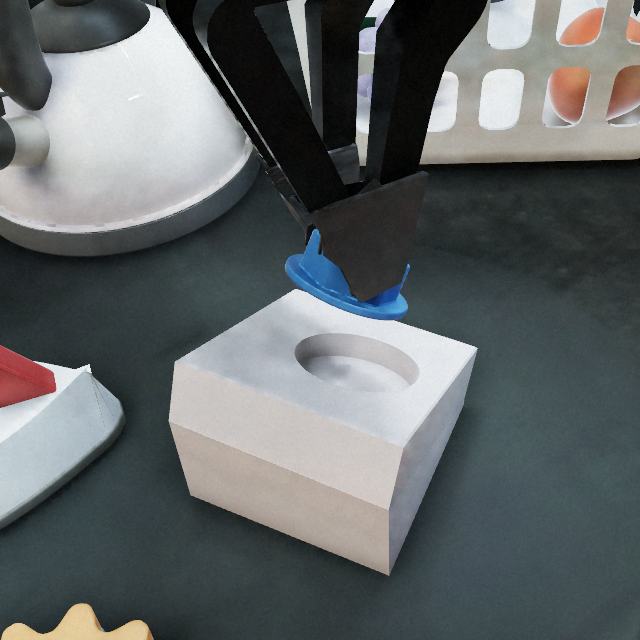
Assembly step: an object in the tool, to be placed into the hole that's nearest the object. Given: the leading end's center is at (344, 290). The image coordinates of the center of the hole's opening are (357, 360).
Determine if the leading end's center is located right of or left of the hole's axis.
left

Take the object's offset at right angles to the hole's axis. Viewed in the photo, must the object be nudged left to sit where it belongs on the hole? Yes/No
No
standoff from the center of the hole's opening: 2.1 cm
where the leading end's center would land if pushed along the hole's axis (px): (331, 362)

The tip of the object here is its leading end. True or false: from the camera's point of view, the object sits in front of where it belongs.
True

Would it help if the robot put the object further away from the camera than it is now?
Yes
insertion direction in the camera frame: [-0.16, 0.91, 0.39]

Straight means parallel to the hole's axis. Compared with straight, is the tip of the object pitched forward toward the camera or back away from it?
The tip is pitched forward toward the camera.

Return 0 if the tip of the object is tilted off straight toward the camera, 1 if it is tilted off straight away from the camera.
0

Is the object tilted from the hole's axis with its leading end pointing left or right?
left

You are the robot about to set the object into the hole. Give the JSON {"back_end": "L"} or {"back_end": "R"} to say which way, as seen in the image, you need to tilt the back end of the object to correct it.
{"back_end": "L"}
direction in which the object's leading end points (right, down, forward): [-0.36, 0.87, 0.33]
